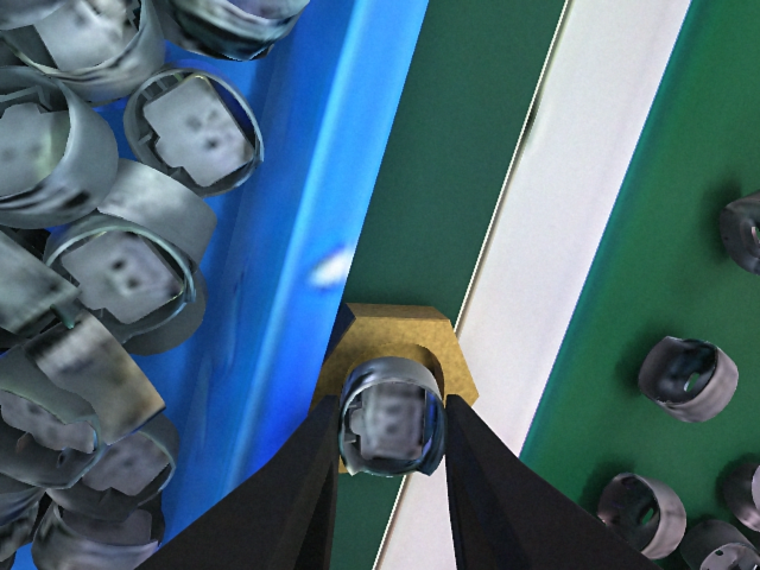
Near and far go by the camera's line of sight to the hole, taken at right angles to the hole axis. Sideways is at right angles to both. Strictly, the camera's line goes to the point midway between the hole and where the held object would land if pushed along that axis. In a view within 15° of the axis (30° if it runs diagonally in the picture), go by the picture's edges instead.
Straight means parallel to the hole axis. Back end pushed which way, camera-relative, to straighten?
Away from the camera.

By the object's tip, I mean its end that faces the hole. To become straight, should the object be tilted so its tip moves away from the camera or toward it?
It should be tilted so its tip moves toward the camera.

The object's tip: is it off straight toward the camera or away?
Away, by 7°.

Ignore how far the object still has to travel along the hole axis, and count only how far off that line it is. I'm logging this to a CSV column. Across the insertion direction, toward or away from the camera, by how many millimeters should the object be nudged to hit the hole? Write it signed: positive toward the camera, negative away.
-5.3

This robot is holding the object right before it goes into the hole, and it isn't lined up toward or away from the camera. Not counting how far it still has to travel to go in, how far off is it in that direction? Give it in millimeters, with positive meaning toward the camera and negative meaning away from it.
+5.3 mm

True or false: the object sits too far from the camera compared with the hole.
False

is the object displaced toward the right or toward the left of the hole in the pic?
toward the left

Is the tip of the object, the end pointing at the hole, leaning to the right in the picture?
Yes

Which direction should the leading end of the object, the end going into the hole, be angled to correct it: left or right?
left
